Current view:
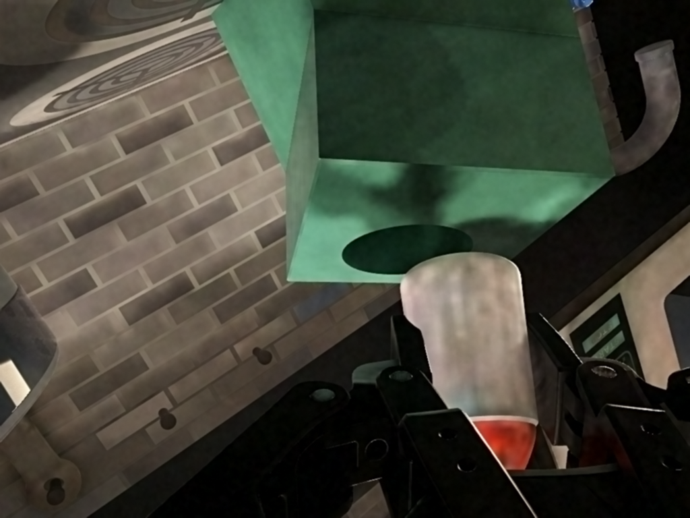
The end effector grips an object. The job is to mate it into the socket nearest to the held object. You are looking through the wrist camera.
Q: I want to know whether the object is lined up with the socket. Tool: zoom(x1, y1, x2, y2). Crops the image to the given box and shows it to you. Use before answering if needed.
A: zoom(280, 138, 660, 518)
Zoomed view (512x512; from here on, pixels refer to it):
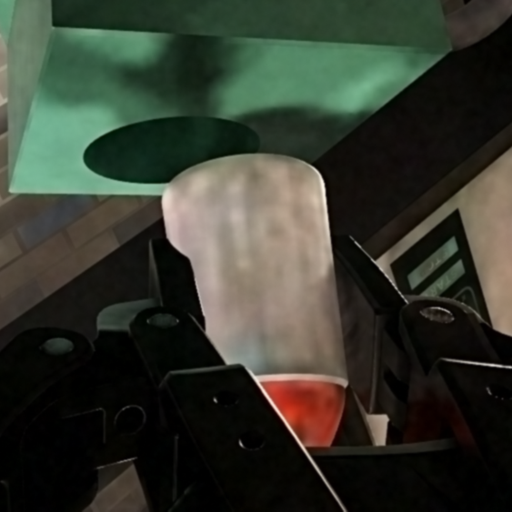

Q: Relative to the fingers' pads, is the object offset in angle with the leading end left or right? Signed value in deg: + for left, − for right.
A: 0

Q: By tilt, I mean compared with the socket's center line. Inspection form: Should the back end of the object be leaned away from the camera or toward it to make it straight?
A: The back end should be leaned 5° away from the camera.

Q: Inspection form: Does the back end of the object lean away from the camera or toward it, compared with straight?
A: The back end leans 5° toward the camera.

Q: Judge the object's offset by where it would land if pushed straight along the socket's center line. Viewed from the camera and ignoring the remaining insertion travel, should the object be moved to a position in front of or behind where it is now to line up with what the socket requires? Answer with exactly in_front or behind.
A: in_front

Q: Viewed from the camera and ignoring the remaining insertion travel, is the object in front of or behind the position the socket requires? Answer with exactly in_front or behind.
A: behind

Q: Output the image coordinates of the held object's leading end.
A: [240, 185]

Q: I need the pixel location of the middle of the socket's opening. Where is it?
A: [170, 153]

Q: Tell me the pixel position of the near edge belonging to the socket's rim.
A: [162, 117]

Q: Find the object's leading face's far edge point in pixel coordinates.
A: [240, 214]

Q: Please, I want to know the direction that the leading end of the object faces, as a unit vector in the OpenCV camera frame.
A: [-0.03, -0.89, 0.45]

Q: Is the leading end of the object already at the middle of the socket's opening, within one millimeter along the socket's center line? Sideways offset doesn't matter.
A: no

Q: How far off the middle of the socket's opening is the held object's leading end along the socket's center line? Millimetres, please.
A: 5.9 mm

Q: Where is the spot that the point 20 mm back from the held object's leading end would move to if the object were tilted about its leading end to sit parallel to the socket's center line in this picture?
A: [251, 272]

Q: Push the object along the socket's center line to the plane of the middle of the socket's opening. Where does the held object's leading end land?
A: [237, 161]
